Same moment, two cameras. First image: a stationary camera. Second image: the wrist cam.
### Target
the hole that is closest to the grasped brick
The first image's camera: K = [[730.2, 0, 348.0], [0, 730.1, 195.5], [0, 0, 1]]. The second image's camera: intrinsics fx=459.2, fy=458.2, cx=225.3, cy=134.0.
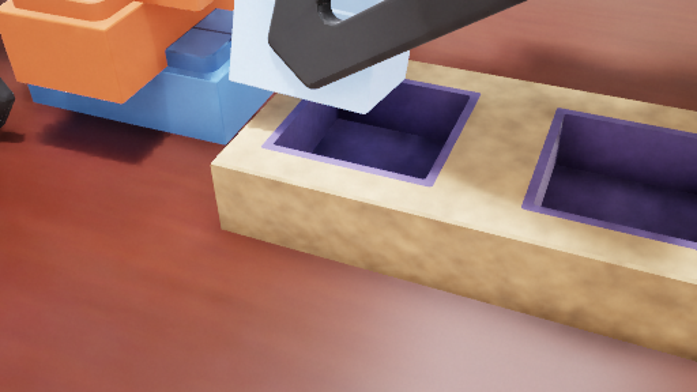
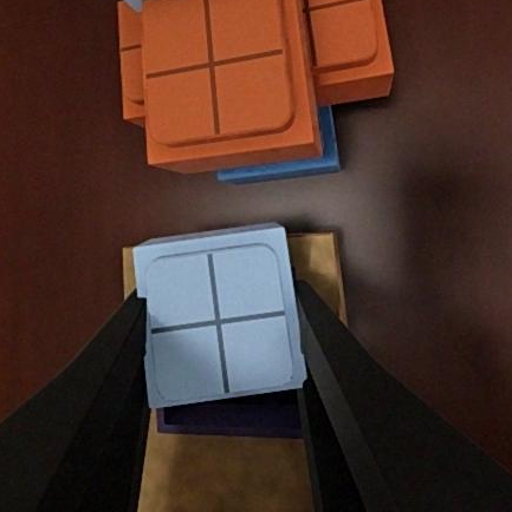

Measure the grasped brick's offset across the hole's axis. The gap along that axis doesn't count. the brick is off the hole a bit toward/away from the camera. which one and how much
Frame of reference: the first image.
away, 7.1 mm

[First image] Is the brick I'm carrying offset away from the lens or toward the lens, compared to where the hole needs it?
It's offset away from the lens.

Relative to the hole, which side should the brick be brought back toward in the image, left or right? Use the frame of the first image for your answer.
Right

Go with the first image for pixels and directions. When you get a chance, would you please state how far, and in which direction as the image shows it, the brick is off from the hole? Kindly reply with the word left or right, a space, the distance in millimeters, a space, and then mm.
left 12.1 mm

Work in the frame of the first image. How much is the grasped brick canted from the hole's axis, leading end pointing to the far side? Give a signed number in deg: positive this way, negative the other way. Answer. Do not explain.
-13

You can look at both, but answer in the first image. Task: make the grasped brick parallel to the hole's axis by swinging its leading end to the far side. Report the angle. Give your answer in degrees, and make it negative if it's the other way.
+13

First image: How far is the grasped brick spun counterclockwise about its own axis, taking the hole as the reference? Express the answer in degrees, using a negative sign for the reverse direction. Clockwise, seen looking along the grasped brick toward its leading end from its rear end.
+3

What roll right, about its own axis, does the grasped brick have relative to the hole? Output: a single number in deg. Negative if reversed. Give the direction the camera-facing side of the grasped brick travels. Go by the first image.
+3

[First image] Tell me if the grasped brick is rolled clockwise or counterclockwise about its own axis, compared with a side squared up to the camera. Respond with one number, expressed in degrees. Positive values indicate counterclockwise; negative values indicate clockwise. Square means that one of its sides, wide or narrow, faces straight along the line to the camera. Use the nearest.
-19
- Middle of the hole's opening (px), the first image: (376, 119)
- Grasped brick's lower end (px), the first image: (322, 79)
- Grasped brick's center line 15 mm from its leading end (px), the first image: (330, 14)
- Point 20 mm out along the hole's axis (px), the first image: (376, 38)
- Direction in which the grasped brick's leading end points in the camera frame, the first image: [-0.14, 0.89, 0.43]
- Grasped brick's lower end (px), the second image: (220, 296)
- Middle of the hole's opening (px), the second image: (225, 350)
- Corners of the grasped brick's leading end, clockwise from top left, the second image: (148, 239), (275, 221), (295, 355), (162, 373)
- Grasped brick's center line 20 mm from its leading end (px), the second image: (218, 316)
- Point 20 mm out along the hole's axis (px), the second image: (199, 376)
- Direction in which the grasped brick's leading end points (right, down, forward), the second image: [0.01, 0.14, 0.99]
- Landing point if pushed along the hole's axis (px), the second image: (227, 292)
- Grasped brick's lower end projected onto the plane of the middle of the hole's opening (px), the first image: (323, 103)
